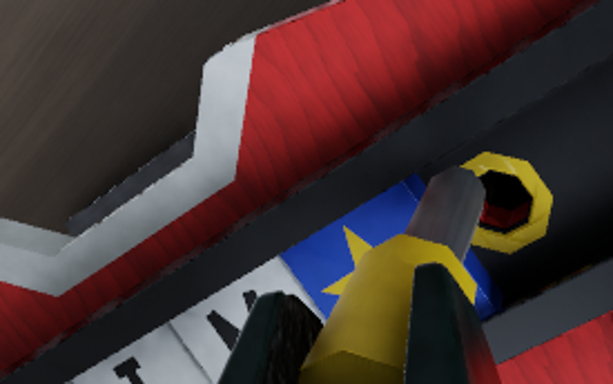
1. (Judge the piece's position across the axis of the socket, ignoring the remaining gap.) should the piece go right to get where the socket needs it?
yes

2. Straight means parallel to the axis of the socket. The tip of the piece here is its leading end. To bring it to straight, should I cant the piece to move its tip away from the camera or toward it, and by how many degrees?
Tip away from the camera, 6°

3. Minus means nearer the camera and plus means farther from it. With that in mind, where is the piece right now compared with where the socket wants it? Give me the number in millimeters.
-5.3 mm

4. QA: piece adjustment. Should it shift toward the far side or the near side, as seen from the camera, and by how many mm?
Far side, 5.3 mm

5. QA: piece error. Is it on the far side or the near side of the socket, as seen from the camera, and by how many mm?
Near side, 5.3 mm
